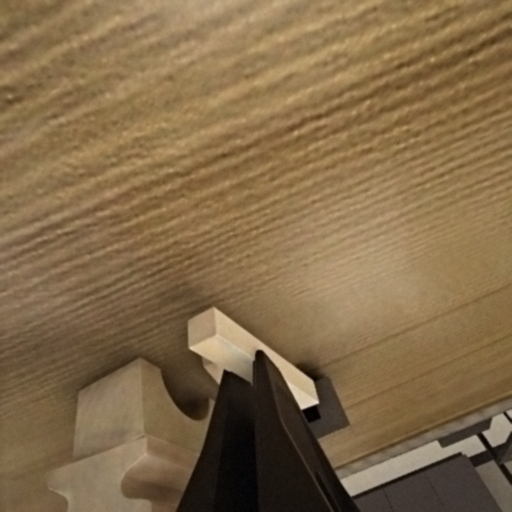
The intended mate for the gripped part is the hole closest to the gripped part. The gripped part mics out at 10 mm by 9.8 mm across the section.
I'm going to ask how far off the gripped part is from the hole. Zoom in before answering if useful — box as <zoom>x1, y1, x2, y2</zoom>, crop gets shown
<zoom>270, 350, 370, 450</zoom>
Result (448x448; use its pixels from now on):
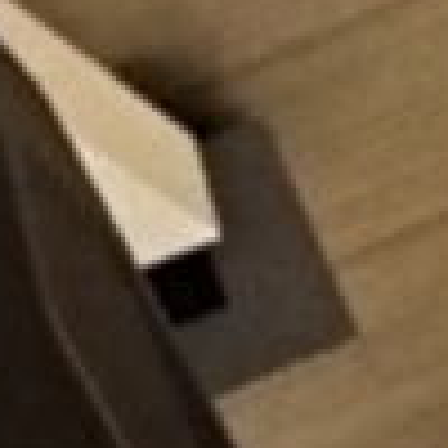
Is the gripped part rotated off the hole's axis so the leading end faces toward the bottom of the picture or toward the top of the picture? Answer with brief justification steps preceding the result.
Leading end at x=159, y=204
10 mm back along its center line: x=110, y=172
If it were straight, that would be at x=151, y=196
The difference has a component of 26.1 px toward the top of the picture
At about 12.23 px/mm, that's 26.1 / 12.23 = 2.1 mm
Its rear end leans asin(2.1 / 10) = 12° that way, so its leading end points toward the bottom of the picture
Answer: Down
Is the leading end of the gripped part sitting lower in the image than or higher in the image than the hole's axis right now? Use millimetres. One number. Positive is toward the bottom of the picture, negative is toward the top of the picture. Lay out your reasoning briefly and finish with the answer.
Leading end at x=159, y=204, hole at x=155, y=270
Gap along the axis ≈ 10.9 mm
Pushed straight in, it lands at x=167, y=211
Its miss has a component of 59.2 px toward the top of the picture
Scale that way ≈ 11.11 px/mm
Offset = 59.2 / 11.11 = 5.3 mm
Answer: -5.3
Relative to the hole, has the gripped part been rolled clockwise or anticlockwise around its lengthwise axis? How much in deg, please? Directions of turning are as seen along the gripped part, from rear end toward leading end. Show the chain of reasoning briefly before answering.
Across its leading end, its midline runs from x=111, y=223 to x=207, y=185
Matched to the hole, that would run from x=113, y=227 to x=206, y=180
So it's rolled about 5° clockwise
Answer: 5° clockwise
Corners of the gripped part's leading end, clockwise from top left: x=100, y=172, x=193, y=134, x=222, y=238, x=124, y=276
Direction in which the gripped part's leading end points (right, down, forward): [0.52, 0.54, 0.67]
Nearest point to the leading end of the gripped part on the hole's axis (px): x=147, y=267
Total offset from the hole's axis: 5.5 mm
